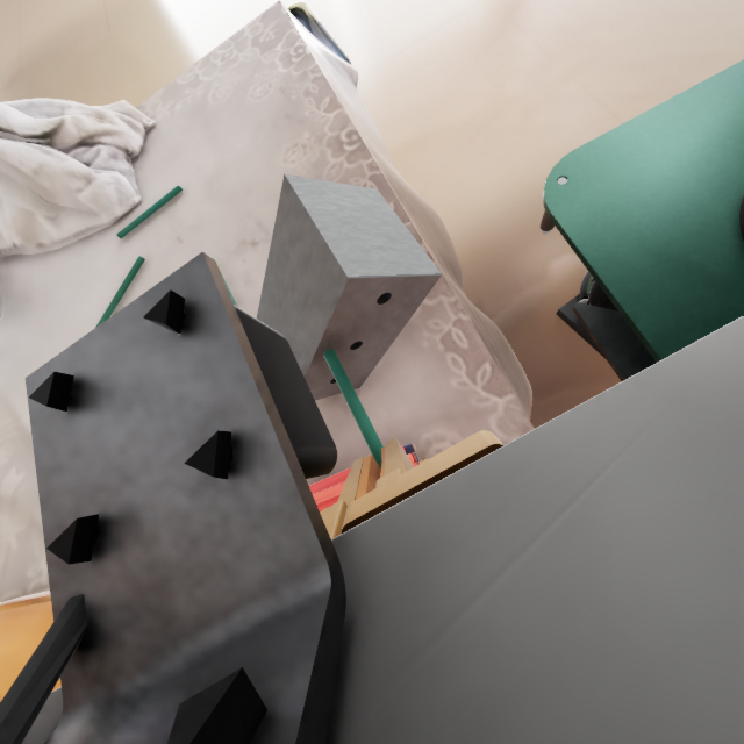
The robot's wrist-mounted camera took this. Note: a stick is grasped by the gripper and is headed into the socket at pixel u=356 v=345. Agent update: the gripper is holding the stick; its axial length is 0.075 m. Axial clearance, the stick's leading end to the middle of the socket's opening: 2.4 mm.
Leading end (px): [328, 352]
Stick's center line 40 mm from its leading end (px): [372, 440]
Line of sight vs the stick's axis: 64°
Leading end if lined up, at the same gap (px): [358, 349]
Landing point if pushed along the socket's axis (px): [326, 347]
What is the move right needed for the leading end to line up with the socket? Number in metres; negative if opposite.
+0.0117
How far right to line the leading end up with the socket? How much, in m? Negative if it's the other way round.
+0.0117
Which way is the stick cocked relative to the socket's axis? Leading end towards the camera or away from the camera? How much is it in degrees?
Towards, 1°
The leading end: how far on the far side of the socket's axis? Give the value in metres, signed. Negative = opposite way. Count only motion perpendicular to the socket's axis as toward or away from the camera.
-0.0115
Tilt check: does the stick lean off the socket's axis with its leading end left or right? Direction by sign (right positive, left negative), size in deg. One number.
+1
